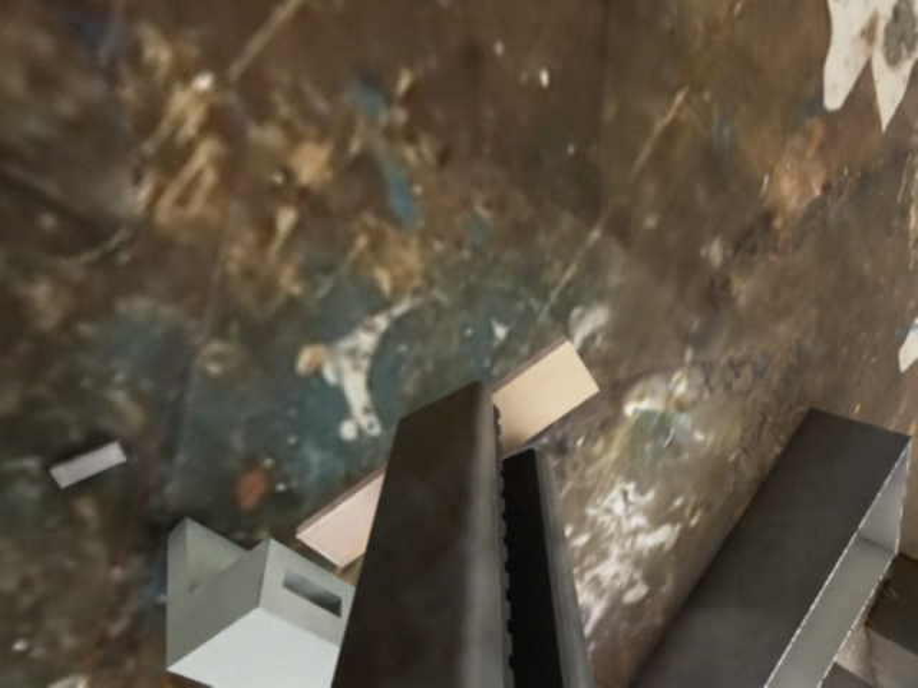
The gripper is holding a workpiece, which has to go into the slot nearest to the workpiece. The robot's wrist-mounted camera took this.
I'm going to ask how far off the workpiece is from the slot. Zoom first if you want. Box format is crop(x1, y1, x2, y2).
crop(220, 460, 430, 670)
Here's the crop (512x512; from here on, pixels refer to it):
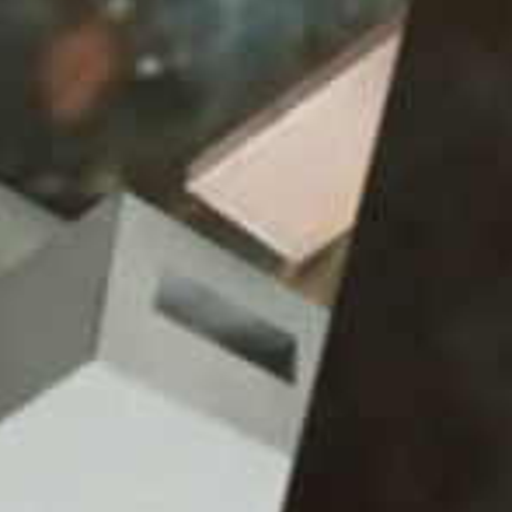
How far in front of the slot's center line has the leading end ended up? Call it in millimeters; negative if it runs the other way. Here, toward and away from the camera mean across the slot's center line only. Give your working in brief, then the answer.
Leading end at (242, 216), slot at (228, 324)
Gap along the axis ≈ 3.6 mm
Pushed straight in, it lands at (213, 236)
Its miss has a component of 28.8 px away from the viewer
Scale that way ≈ 7.02 px/mm
Offset = 28.8 / 7.02 = 4.1 mm
=> -4.1
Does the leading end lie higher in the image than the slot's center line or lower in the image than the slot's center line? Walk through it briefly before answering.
Leading end at (242, 216), slot at (228, 324)
Gap along the axis ≈ 3.6 mm
Pushed straight in, it lands at (213, 236)
Its miss has a component of 82.0 px toward the top of the picture
Scale that way ≈ 11.04 px/mm
Offset = 82.0 / 11.04 = 7.4 mm
=> Higher
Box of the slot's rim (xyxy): [153, 260, 296, 386]
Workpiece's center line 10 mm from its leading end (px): (322, 159)
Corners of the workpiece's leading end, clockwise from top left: (186, 166), (296, 240), (296, 264), (183, 189)
